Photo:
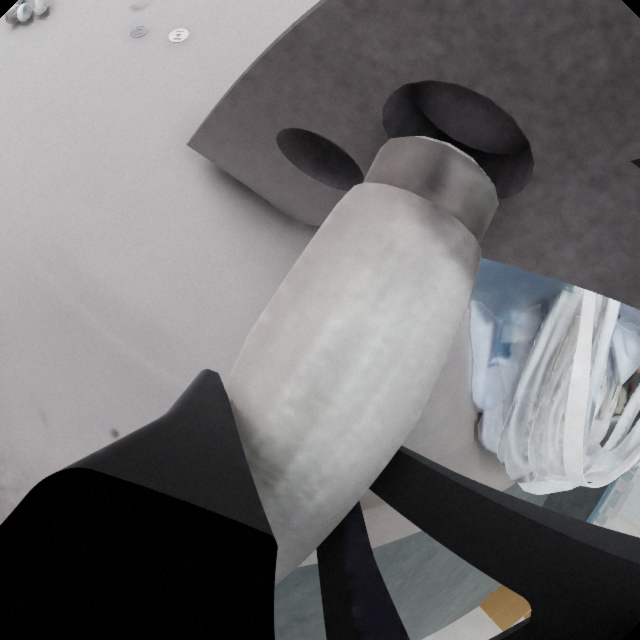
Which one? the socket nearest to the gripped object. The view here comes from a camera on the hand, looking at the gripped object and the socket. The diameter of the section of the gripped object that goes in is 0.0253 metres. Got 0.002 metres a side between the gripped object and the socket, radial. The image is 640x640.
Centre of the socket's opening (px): x=454, y=146
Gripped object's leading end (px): x=441, y=171
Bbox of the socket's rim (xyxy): [382, 80, 533, 199]
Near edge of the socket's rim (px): x=481, y=93
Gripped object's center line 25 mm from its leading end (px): x=379, y=293
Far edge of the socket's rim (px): x=436, y=183
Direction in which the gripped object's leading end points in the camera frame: [0.47, -0.88, -0.09]
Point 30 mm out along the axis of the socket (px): x=379, y=288
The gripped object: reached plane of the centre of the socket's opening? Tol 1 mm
No
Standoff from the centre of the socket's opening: 5 mm
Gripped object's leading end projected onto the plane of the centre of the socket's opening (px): x=451, y=152
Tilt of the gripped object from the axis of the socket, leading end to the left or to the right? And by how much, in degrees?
1 degree left
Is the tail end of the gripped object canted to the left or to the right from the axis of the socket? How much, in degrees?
1 degree right
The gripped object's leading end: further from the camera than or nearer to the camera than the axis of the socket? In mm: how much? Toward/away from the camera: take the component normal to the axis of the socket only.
2 mm further
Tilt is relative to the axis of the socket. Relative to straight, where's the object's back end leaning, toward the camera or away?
It's leaning away from the camera.
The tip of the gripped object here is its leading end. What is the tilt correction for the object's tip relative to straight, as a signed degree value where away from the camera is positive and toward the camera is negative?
+4°
